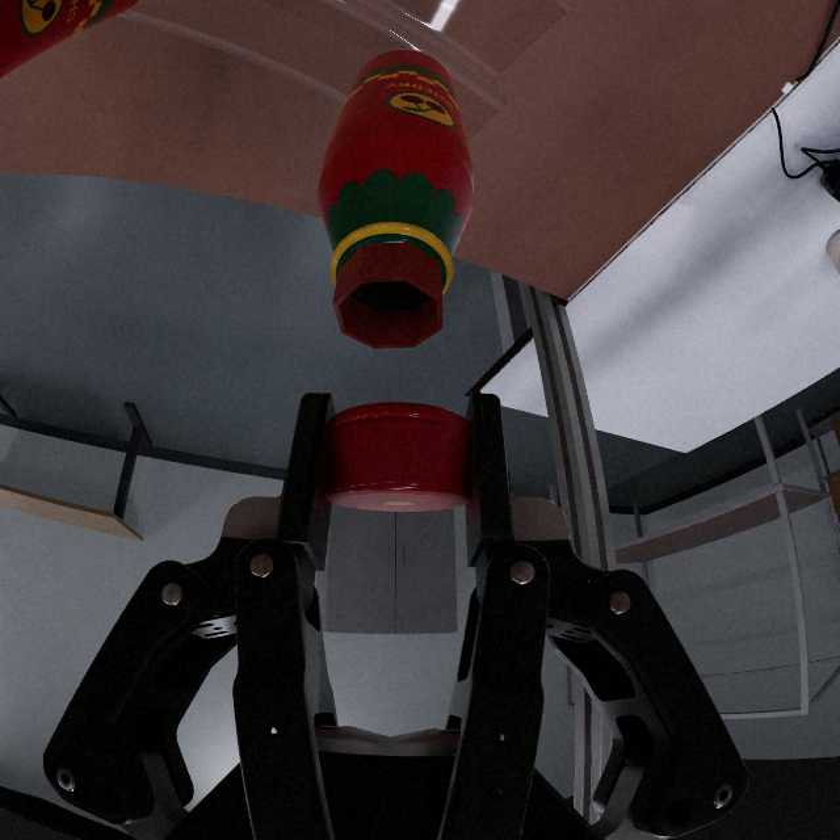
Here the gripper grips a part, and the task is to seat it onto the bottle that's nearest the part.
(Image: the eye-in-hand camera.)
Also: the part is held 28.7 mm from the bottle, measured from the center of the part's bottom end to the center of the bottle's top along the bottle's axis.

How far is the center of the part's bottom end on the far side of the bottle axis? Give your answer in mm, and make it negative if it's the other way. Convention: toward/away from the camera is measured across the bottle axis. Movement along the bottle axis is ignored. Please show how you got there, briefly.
Leading end at [399, 427], bottle at [389, 316]
Gap along the axis ≈ 28.7 mm
Pushed straight on, it lands at [401, 335]
Its miss has a component of 19.3 px further from the camera
Scale that way ≈ 2.34 px/mm
Offset = 19.3 / 2.34 = 8.2 mm
=> 8.2
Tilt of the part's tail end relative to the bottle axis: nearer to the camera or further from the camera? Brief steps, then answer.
If it were straight, the part would be seen about 64° from end-on
It's seen about 72° from end-on
Its tail end leans 72 - 64 = 8° further from the camera, so its leading end points nearer to the camera
=> Further
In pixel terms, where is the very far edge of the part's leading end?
[398, 447]
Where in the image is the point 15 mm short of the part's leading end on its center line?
[398, 487]
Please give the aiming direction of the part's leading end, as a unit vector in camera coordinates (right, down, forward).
[0.00, -0.94, 0.33]
